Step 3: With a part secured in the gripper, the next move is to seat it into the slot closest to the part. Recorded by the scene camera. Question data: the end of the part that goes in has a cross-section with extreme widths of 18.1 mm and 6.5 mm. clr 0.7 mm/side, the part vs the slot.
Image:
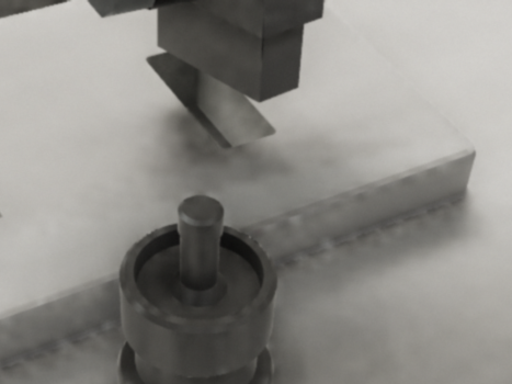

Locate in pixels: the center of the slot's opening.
(209, 93)

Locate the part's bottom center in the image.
(226, 66)

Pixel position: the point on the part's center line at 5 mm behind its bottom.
(228, 25)

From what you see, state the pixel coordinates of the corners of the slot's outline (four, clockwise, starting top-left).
(144, 57), (197, 42), (277, 132), (221, 149)

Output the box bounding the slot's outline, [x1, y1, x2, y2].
[144, 42, 277, 149]

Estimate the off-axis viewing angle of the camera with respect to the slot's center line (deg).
54

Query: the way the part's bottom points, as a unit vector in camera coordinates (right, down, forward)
[-0.07, 0.73, 0.68]

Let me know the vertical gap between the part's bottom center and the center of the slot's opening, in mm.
6.9

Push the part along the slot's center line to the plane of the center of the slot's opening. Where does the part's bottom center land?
(224, 114)

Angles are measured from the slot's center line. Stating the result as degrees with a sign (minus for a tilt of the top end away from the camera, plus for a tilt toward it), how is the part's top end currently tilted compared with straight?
-9°

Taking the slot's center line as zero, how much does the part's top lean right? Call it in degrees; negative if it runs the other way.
0

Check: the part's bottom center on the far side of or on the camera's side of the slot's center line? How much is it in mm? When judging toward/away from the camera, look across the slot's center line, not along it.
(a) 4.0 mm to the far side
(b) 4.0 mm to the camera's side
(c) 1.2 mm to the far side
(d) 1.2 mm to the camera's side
b

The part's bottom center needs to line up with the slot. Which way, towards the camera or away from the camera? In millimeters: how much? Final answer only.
4.0 mm away

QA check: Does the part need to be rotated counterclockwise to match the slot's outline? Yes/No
No

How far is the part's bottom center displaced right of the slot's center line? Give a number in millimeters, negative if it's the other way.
+1.9

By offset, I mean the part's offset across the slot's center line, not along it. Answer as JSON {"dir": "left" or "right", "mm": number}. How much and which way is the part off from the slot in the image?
{"dir": "right", "mm": 1.9}
